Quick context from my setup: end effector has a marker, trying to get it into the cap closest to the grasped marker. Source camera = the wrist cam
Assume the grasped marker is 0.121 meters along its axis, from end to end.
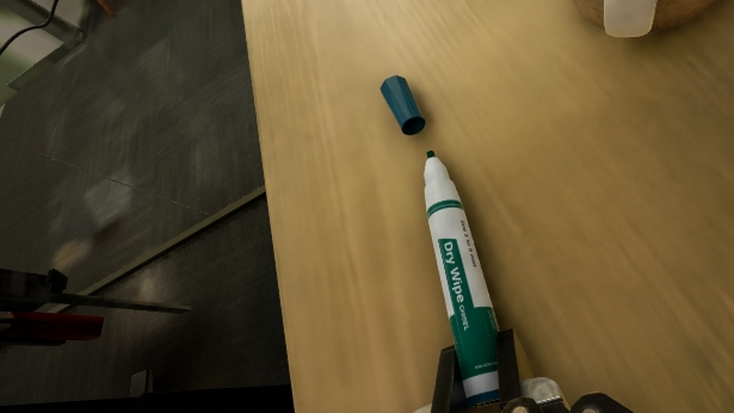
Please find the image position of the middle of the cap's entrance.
(413, 126)
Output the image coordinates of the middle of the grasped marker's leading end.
(430, 150)
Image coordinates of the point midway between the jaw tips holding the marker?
(486, 357)
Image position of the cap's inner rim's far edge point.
(417, 132)
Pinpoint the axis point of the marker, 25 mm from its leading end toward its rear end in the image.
(440, 188)
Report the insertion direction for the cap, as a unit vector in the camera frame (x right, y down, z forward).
[-0.36, -0.76, 0.54]
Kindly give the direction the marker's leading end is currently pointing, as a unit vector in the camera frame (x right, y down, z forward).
[-0.19, -0.81, 0.55]
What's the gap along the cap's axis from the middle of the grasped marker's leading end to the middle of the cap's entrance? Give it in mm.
18.2 mm
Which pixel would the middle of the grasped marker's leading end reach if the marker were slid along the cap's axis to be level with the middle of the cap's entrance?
(418, 127)
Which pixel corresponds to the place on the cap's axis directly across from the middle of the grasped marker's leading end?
(425, 149)
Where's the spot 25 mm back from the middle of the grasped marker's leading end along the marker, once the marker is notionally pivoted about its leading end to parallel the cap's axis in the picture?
(448, 186)
